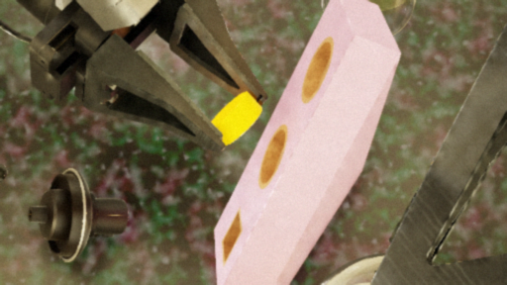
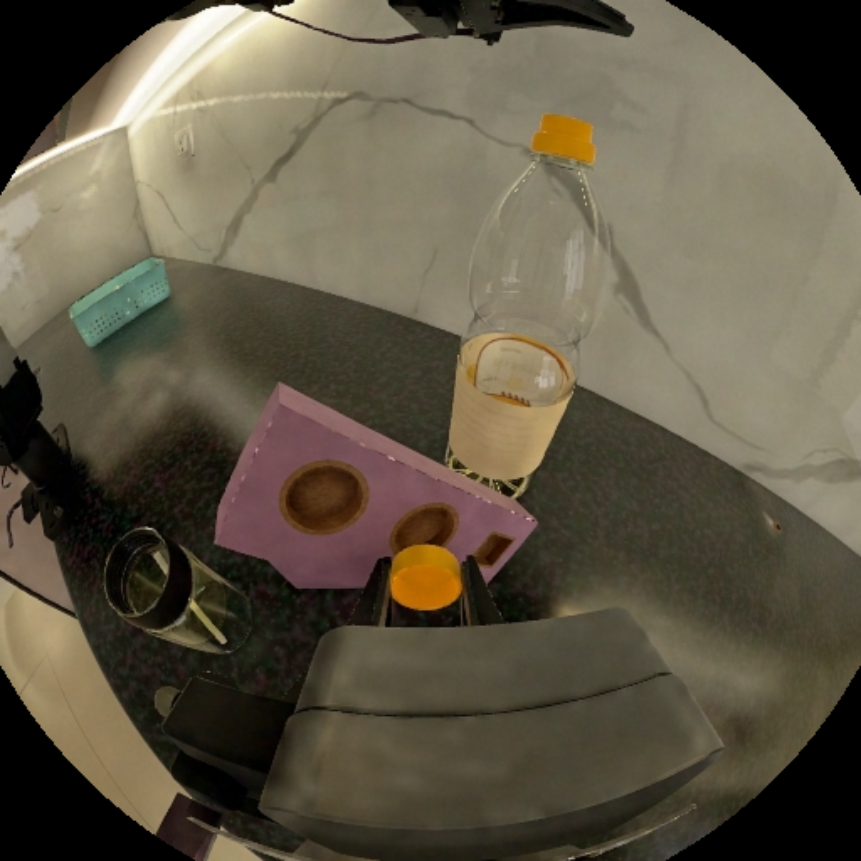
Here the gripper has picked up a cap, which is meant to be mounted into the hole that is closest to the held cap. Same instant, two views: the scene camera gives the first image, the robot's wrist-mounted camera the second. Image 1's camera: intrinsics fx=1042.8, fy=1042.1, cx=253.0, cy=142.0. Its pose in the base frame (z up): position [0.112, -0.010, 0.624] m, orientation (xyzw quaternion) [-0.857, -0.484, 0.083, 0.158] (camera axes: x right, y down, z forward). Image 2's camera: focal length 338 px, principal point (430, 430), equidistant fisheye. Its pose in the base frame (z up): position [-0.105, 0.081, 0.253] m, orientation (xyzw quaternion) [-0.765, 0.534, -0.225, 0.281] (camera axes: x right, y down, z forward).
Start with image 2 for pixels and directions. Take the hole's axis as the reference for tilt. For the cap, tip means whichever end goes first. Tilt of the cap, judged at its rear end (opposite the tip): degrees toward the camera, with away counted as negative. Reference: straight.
13.2°

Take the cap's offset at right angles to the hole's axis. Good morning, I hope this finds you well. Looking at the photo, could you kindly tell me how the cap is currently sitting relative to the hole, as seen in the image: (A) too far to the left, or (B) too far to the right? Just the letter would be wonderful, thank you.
A

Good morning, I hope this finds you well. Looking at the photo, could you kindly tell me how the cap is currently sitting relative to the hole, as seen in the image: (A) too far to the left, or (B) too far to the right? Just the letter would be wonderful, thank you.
A

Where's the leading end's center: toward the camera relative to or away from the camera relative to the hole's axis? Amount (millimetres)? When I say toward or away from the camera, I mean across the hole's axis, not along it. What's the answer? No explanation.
toward, 3.9 mm

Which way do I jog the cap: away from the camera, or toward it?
away
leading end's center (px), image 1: (243, 127)
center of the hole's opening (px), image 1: (272, 156)
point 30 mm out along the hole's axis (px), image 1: (220, 137)
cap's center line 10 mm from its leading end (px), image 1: (230, 114)
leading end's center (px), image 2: (425, 567)
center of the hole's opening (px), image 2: (425, 533)
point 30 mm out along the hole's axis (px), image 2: (454, 577)
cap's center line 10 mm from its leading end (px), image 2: (425, 584)
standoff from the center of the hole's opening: 20.1 mm
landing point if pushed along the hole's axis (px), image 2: (407, 537)
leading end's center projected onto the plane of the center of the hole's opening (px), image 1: (278, 140)
